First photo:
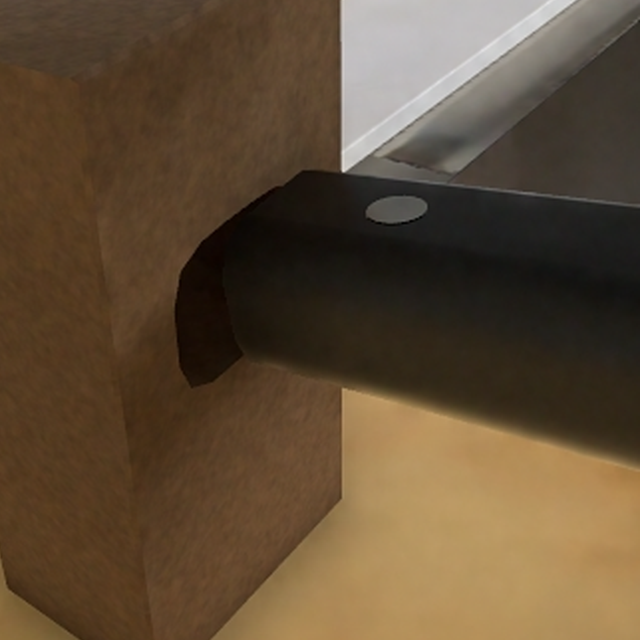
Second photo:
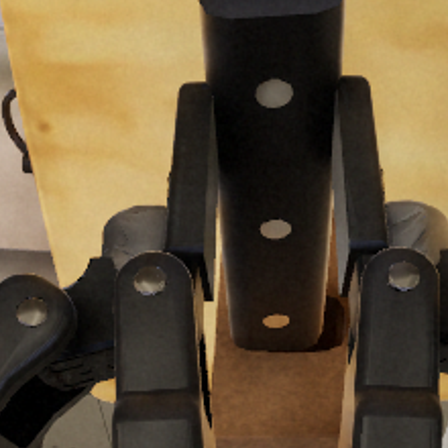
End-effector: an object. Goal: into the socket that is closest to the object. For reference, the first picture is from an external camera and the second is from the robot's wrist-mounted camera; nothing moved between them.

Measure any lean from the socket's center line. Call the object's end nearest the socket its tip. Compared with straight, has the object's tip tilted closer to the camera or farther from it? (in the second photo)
Farther from the camera.

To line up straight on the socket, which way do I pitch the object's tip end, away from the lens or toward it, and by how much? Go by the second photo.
Toward the lens, 9°

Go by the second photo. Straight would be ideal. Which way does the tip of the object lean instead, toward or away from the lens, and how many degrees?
Away from the lens, 9°

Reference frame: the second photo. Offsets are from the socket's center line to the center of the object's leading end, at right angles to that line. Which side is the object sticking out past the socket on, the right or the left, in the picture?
left
